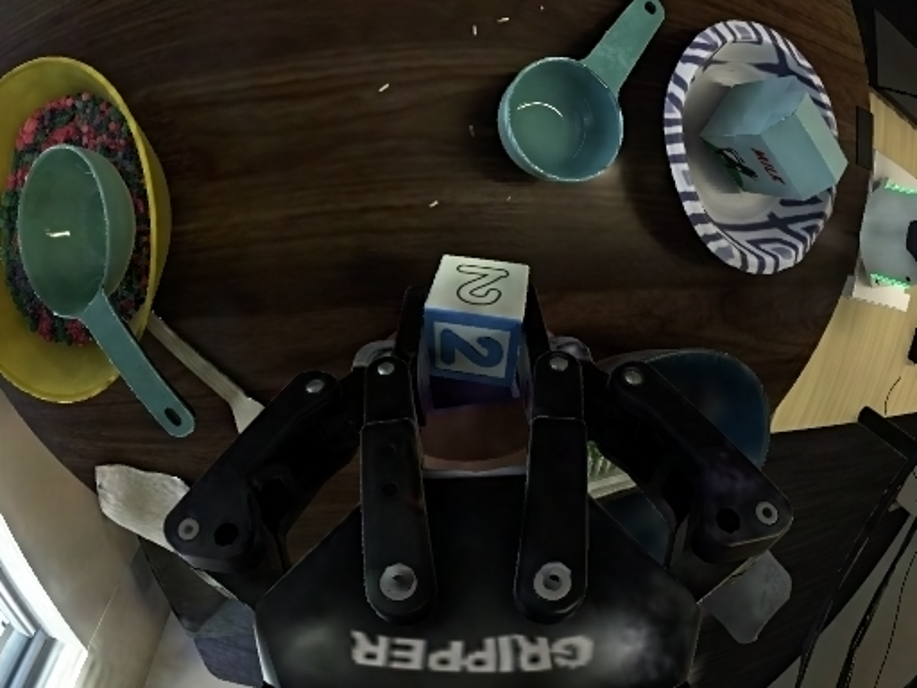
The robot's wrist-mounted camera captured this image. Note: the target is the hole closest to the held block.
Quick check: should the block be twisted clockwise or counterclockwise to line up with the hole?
counterclockwise
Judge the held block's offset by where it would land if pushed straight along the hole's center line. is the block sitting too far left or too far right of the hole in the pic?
too far right
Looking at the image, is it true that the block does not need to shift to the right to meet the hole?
Yes
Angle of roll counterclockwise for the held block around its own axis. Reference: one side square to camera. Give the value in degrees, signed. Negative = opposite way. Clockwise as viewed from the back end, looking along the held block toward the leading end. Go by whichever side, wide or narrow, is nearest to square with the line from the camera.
-6
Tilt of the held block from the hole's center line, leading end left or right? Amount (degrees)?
Left, 4°
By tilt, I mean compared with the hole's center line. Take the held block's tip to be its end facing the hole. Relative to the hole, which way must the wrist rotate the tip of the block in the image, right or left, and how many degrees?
Right, 4 degrees
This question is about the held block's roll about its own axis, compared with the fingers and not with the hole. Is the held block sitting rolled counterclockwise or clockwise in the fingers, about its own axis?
Clockwise
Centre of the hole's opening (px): (469, 370)
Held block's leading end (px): (476, 350)
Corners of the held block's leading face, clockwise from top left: (444, 317), (520, 327), (513, 388), (426, 376)
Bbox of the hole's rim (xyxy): [424, 336, 520, 410]
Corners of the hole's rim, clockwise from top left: (424, 347), (500, 336), (520, 396), (433, 410)
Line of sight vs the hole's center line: 43°
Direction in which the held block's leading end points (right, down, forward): [-0.01, 0.71, 0.70]
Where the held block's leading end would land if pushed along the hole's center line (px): (476, 370)
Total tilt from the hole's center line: 4°
